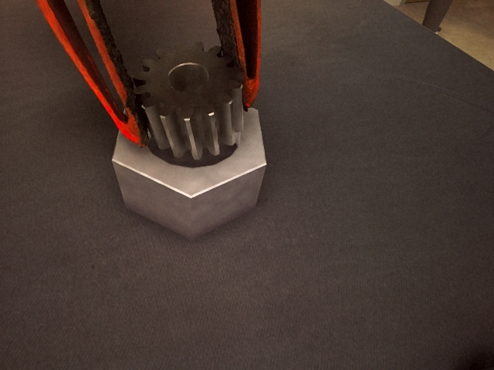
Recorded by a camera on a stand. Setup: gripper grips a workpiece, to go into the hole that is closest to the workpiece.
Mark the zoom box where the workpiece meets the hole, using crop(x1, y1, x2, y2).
crop(100, 30, 310, 240)
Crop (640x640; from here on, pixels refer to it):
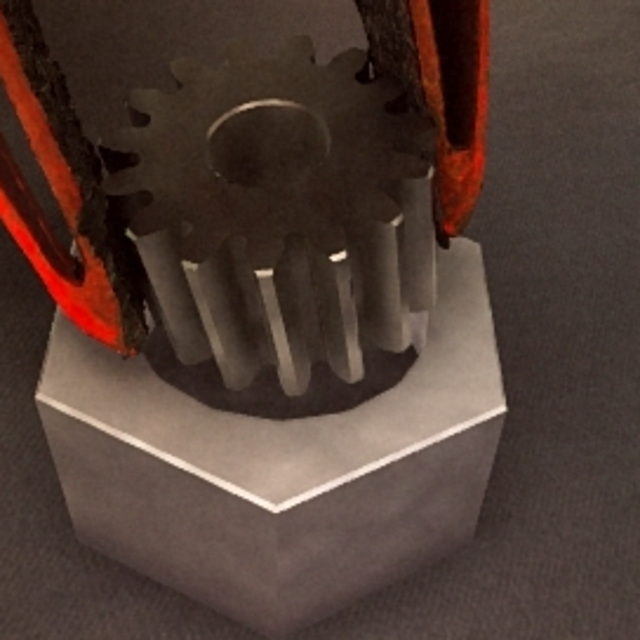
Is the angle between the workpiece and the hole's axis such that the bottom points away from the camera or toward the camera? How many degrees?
away, 8°
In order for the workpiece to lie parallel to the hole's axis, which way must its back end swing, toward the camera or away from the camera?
away
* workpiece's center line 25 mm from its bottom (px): (267, 144)
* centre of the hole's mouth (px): (282, 309)
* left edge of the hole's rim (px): (129, 304)
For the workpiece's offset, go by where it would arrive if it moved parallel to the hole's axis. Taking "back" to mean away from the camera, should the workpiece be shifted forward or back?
forward
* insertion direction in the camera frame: [-0.13, 0.62, 0.78]
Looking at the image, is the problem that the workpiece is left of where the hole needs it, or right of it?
It's right of it.
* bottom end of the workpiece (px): (295, 278)
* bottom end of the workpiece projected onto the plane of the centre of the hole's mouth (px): (295, 301)
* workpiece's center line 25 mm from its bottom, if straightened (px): (297, 126)
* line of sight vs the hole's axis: 48°
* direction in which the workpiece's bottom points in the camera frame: [0.00, 0.49, 0.87]
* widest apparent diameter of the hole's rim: 297 px
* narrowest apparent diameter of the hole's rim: 200 px
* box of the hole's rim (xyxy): [130, 218, 427, 419]
